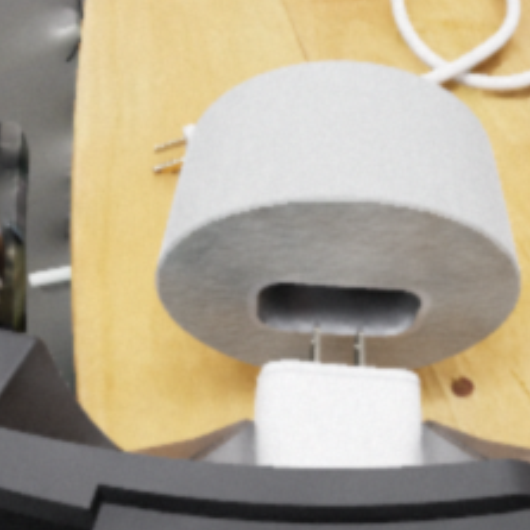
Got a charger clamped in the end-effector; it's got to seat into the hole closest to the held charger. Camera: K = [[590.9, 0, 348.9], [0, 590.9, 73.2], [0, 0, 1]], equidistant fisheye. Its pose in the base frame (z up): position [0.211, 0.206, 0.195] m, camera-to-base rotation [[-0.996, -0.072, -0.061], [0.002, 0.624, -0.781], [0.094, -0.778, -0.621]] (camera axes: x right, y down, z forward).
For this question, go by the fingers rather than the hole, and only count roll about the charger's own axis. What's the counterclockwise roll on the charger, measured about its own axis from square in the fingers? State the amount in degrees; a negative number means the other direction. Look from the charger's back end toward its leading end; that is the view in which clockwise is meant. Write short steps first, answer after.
Across its leading end, its midline runs from [313, 327] to [361, 333]
Square in the fingers, that would run from [312, 330] to [362, 330]
So it's rolled about 13° clockwise
Answer: -13
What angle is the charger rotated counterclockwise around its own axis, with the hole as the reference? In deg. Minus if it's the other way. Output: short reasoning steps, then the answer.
Across its leading end, its midline runs from [313, 327] to [361, 333]
Matched to the hole, that would run from [312, 329] to [362, 331]
So it's rolled about 8° clockwise
Answer: -8
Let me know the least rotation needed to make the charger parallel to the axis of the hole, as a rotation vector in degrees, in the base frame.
[1, 0, 0]
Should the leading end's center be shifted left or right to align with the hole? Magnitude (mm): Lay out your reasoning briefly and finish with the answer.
Leading end at [337, 330], hole at [337, 311]
Gap along the axis ≈ 2.1 mm
Pushed straight in, it lands at [337, 324]
Its miss has a component of 0.2 px left
Scale that way ≈ 3.54 px/mm
Offset = 0.2 / 3.54 = 0.1 mm
Answer: Right, 0.1 mm
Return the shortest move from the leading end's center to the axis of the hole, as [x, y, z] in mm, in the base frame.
[0.5, 0.0, 7.8]
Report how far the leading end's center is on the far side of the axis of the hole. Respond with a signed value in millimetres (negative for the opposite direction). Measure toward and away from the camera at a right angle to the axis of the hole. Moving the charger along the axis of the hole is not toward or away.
7.8
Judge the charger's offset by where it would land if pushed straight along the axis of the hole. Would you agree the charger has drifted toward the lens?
No
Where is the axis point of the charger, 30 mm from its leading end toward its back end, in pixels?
[337, 429]
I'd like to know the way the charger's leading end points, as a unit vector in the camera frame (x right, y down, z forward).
[-0.01, -0.64, 0.76]
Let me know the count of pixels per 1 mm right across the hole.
3.6
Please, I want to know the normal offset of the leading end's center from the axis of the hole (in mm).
7.8 mm
